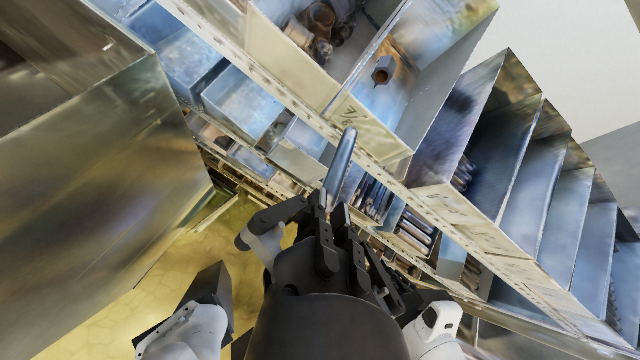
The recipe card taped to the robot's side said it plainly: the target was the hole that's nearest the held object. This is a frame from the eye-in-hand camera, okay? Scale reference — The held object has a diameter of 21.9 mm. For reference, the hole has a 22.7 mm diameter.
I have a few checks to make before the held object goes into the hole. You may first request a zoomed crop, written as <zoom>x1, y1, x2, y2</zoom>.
<zoom>290, 10, 470, 190</zoom>
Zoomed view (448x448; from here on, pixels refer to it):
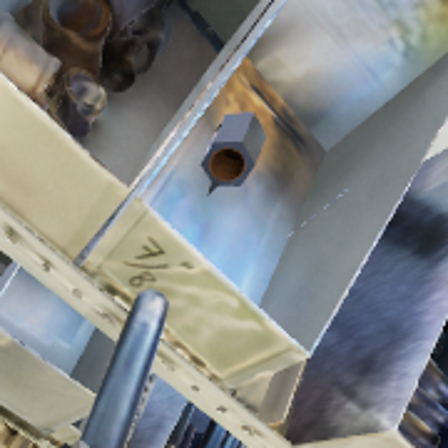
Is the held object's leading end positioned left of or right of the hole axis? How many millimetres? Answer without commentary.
9 mm left
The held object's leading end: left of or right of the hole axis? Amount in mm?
9 mm left
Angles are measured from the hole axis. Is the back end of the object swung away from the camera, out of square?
No
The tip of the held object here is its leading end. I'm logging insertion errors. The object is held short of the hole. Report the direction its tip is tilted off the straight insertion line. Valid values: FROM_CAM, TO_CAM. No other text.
FROM_CAM
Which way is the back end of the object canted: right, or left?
It's canted right.
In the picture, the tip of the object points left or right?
left
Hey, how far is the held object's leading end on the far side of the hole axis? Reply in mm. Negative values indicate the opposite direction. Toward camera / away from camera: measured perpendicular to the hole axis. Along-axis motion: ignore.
-6
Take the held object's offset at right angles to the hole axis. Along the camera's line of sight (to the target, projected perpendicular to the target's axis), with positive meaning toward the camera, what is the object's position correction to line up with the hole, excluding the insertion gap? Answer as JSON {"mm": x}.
{"mm": -6}
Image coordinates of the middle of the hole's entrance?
(227, 165)
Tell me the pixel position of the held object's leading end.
(152, 302)
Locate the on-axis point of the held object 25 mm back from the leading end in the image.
(141, 333)
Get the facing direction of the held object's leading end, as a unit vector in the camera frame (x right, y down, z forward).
[0.32, -0.80, 0.50]
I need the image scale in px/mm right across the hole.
1.4
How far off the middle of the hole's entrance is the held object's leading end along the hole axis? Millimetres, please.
Can't tell exactly from this far: roughly 117 to 157 mm. A closer look would help.
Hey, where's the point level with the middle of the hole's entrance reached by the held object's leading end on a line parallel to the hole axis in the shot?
(218, 152)
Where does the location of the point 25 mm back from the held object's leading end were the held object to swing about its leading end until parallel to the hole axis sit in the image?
(137, 336)
